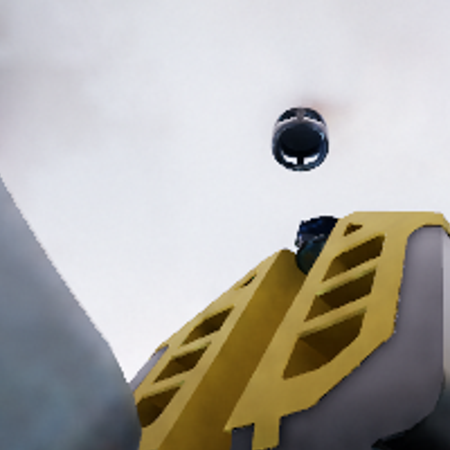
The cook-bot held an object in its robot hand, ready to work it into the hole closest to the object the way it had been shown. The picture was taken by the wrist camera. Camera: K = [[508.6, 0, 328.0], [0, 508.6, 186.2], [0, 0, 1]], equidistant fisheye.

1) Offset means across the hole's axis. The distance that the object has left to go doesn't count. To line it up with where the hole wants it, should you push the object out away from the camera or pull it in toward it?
Pull in

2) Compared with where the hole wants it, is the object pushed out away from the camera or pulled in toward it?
Pushed out

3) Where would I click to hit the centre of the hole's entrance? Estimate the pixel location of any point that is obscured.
(300, 148)

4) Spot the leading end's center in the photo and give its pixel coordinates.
(325, 236)

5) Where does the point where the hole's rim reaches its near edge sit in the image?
(300, 126)

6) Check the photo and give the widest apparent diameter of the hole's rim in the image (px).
49

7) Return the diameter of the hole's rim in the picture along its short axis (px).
42

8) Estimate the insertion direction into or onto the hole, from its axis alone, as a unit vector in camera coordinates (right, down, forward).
[-0.02, -0.55, 0.83]

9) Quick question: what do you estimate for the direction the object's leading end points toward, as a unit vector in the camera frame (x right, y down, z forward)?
[0.00, -0.63, 0.78]

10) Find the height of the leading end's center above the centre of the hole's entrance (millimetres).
34
